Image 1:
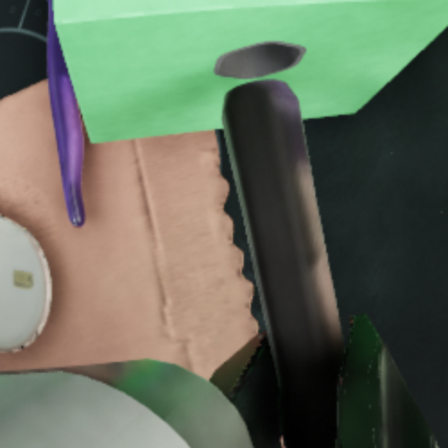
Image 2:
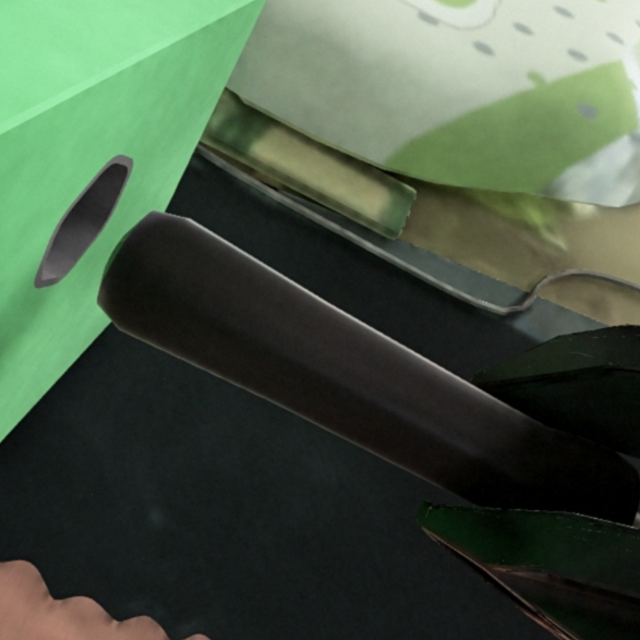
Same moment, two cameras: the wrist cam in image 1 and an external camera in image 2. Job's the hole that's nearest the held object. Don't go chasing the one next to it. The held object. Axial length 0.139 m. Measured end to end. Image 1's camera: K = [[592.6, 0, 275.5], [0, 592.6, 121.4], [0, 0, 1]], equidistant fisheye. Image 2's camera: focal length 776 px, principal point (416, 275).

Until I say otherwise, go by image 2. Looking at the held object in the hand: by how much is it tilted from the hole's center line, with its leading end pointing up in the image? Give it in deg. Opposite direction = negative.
-2
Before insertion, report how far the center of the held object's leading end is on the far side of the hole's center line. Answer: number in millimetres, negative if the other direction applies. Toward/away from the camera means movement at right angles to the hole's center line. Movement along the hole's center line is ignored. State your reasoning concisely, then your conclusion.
Image 2: leading end at (118, 252), hole at (86, 221)
Image 1: leading end at (255, 87), hole at (259, 61)
Let g be the gap along the axis, d the offset away from image 2's camera, and s the offset downward in image 2
s ≈ 1.6 mm
In image 2 it looks 6.0 mm out along the axis: 0.97 g + 0.23 d = 6.0
In image 1 it looks -2.2 mm across the axis (right is positive): 0.6 d - 0.8 s = -2.2
Solving: g = 6.5 mm, d = -1.5 mm
Answer: -1.5
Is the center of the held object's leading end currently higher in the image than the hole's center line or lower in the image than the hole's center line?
Lower
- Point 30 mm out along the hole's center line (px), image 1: (281, 178)
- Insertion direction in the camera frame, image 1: [-0.18, -0.95, 0.26]
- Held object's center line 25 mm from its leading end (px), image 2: (270, 334)
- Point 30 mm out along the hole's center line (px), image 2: (264, 325)
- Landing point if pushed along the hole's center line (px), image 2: (78, 229)
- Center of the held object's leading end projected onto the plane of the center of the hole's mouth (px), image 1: (250, 62)
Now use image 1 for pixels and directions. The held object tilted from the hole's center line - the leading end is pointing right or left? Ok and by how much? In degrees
1 degree left
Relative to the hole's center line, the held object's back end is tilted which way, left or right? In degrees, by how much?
1 degree right
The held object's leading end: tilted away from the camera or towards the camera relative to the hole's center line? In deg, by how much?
2 degrees away
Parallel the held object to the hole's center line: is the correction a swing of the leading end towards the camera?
Yes
